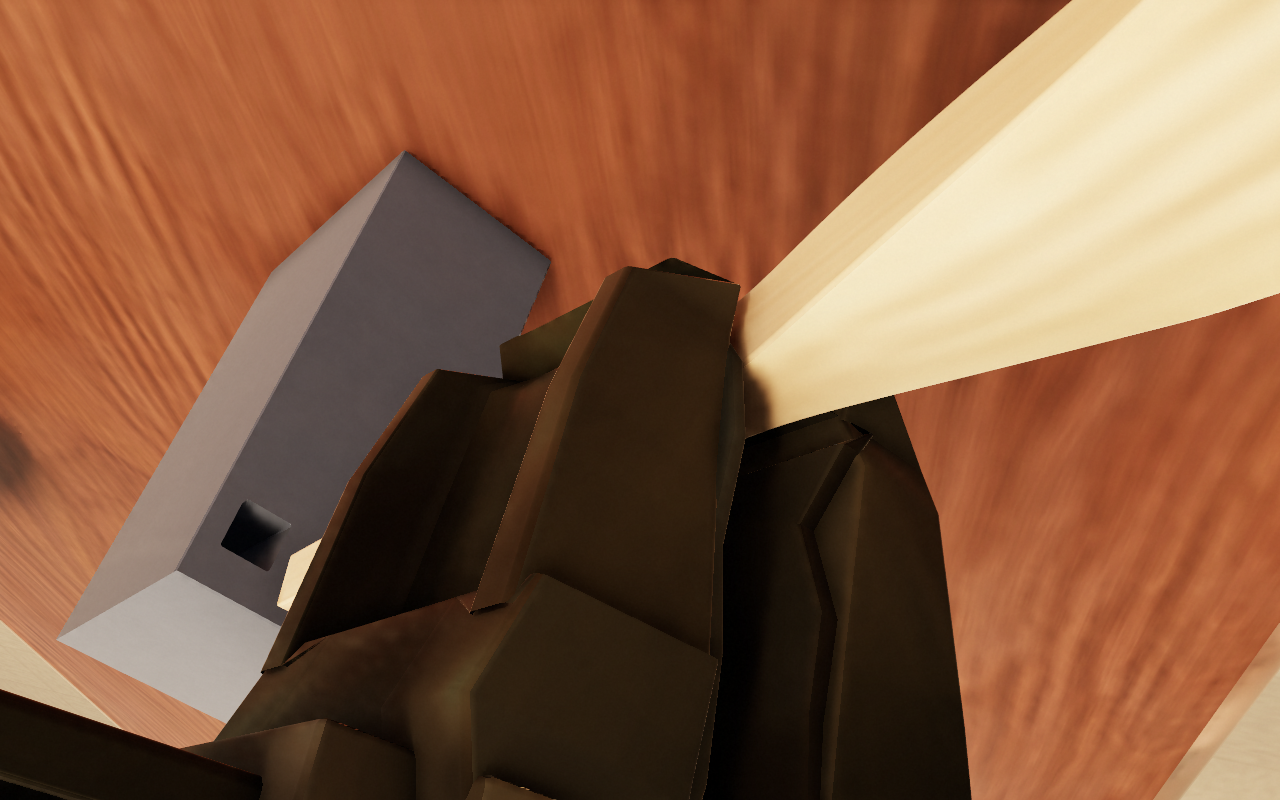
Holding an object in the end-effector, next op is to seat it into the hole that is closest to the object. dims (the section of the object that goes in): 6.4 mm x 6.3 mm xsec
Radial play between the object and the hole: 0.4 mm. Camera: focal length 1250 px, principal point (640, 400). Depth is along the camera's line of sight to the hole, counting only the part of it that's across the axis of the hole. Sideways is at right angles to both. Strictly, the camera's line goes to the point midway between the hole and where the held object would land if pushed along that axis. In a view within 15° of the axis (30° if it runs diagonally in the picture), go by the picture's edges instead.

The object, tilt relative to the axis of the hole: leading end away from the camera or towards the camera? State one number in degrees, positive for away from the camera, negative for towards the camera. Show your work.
If it were straight, the object would be seen about 27° from end-on
It's seen about 29° from end-on
Its back end leans 29 - 27 = 2° away from the camera, so its leading end points towards the camera
=> -2

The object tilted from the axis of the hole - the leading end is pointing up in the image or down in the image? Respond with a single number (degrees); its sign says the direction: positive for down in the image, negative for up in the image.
1

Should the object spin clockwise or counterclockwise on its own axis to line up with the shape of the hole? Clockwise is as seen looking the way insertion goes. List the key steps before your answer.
Across its leading end, its midline runs from (301, 617) to (316, 564)
Matched to the hole, that would run from (297, 615) to (320, 566)
So it's rolled about 9° counterclockwise
=> Clockwise

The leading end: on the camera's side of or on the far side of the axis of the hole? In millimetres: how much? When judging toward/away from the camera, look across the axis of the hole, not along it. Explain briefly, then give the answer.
Leading end at (309, 590), hole at (256, 534)
Gap along the axis ≈ 26.8 mm
Pushed straight in, it lands at (213, 633)
Its miss has a component of 83.3 px towards the camera
Scale that way ≈ 7.85 px/mm
Offset = 83.3 / 7.85 = 10.6 mm
=> Camera's side, 10.6 mm

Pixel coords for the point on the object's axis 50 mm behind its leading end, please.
(601, 449)

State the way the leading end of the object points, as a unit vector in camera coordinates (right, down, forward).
[-0.64, 0.32, 0.70]

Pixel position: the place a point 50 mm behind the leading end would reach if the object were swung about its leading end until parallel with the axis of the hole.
(591, 465)

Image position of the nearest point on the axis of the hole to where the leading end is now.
(353, 480)
